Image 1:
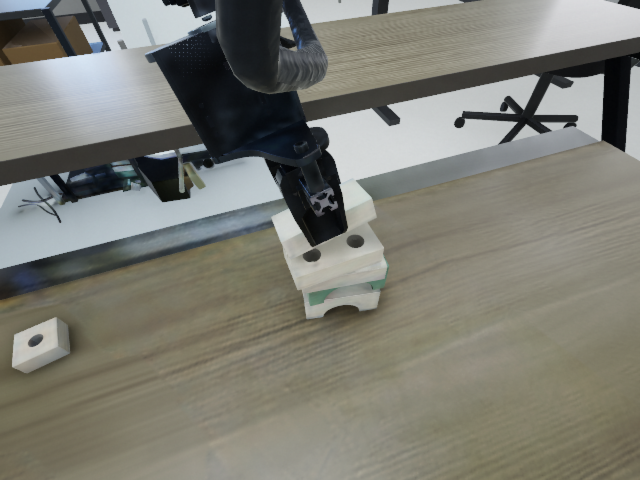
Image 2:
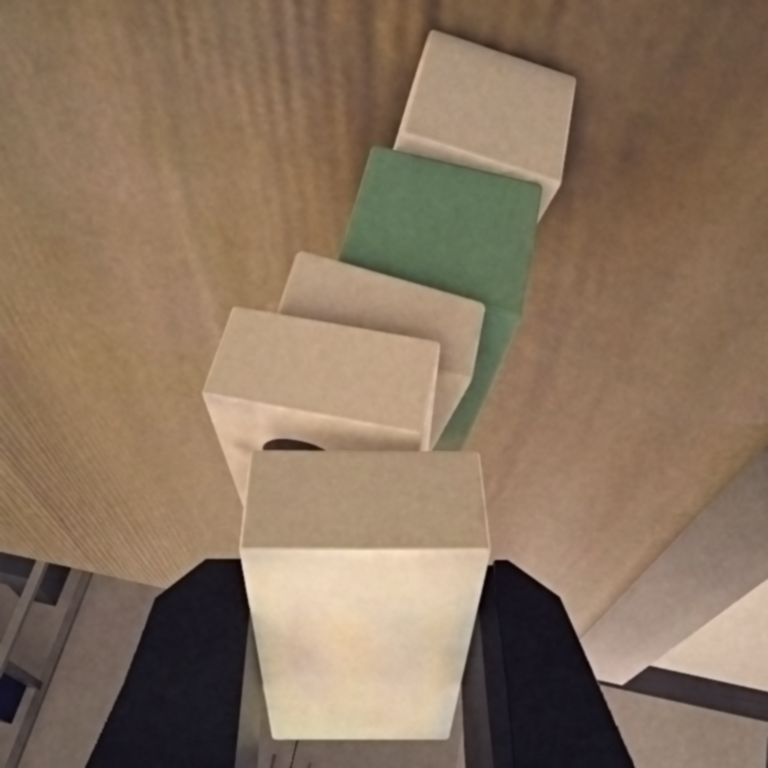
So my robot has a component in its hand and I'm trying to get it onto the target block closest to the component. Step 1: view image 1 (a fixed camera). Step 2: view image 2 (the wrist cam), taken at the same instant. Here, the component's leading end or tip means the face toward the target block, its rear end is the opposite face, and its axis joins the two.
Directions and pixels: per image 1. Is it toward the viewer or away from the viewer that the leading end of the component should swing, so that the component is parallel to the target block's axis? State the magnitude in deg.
7° away
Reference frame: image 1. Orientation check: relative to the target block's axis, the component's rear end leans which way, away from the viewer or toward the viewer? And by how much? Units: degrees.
7° away
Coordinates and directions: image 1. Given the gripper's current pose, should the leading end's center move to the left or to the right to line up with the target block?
Right
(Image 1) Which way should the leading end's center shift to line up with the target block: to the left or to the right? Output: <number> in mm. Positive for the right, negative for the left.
+4
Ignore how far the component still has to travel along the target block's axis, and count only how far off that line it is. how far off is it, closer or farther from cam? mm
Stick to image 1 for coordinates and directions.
farther, 8 mm
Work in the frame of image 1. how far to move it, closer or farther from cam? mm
closer, 8 mm
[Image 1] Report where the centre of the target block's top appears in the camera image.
(332, 245)
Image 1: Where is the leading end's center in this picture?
(326, 226)
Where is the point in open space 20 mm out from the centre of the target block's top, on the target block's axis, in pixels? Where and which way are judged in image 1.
(332, 223)
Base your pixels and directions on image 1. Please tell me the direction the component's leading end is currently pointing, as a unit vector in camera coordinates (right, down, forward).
[0.31, 0.71, 0.63]
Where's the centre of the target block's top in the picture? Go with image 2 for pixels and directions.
(322, 502)
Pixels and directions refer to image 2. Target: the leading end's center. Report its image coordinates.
(362, 568)
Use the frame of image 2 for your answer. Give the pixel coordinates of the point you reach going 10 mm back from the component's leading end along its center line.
(362, 629)
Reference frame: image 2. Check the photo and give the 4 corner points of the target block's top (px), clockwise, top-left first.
(197, 391), (423, 434), (410, 579), (254, 547)
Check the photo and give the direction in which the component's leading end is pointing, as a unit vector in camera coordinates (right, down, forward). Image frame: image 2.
[-0.02, -0.73, 0.68]
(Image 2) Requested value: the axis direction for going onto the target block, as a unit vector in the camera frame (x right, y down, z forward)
[0.21, -0.84, 0.49]
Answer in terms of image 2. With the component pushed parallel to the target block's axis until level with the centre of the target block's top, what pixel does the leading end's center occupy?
(375, 511)
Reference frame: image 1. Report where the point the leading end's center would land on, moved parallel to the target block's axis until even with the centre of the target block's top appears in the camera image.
(326, 236)
